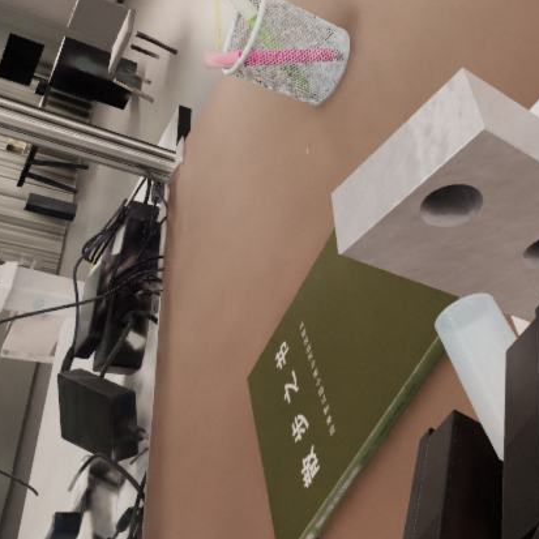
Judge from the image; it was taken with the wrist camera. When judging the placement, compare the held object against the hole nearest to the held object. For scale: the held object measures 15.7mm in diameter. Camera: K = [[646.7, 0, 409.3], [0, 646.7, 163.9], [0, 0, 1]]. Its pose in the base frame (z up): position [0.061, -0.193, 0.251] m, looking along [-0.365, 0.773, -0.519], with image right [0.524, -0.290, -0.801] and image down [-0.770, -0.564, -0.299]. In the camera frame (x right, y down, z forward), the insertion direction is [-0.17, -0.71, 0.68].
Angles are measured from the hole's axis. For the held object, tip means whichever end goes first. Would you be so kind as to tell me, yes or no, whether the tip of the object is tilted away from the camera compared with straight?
No
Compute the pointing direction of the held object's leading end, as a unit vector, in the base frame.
[0.09, 0.98, 0.18]
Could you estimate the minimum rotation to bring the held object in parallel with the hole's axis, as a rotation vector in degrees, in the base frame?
[-10, 2, -7]
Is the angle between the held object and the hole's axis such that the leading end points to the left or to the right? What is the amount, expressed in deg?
12 degrees left
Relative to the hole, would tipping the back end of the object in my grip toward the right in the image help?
No
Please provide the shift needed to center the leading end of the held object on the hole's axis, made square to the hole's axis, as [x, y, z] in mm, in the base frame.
[3.1, -0.7, -2.4]
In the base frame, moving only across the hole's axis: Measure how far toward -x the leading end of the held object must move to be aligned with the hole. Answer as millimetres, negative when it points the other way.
-3.1
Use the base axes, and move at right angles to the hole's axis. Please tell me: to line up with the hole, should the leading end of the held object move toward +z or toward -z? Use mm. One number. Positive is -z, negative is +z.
2.4
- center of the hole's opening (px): [451, 206]
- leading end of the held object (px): [464, 313]
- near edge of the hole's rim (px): [446, 185]
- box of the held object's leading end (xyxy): [434, 293, 493, 333]
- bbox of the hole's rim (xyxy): [419, 184, 483, 226]
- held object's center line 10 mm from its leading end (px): [483, 349]
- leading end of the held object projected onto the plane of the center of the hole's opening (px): [437, 211]
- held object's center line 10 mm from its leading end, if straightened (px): [474, 352]
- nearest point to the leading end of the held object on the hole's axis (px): [480, 308]
